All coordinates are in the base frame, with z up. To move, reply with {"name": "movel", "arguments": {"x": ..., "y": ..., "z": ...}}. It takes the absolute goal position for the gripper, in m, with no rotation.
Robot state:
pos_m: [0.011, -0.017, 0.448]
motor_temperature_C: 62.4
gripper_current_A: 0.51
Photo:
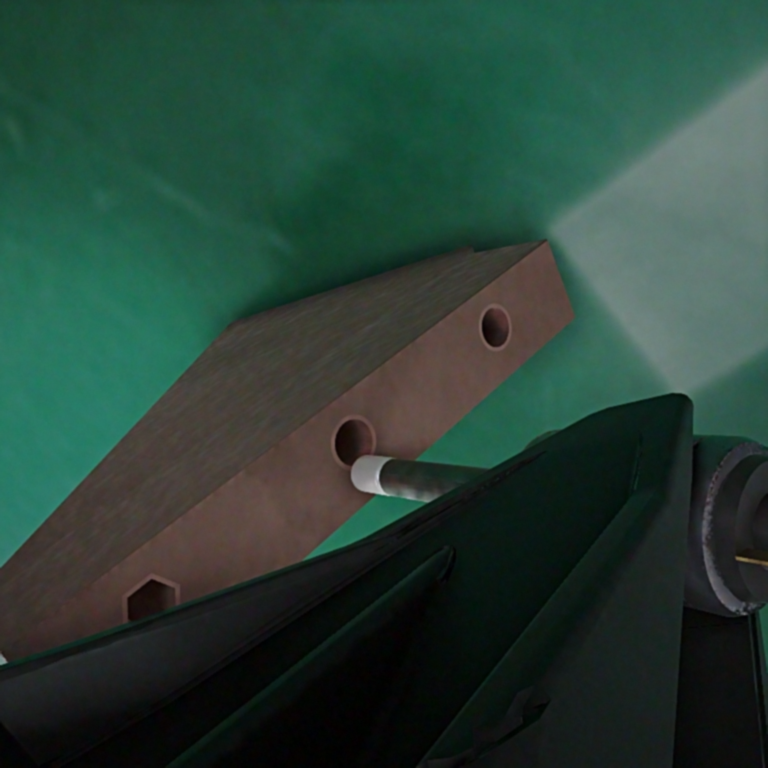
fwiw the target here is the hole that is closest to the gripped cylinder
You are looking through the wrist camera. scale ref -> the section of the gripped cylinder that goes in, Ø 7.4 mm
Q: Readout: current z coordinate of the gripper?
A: 0.448 m
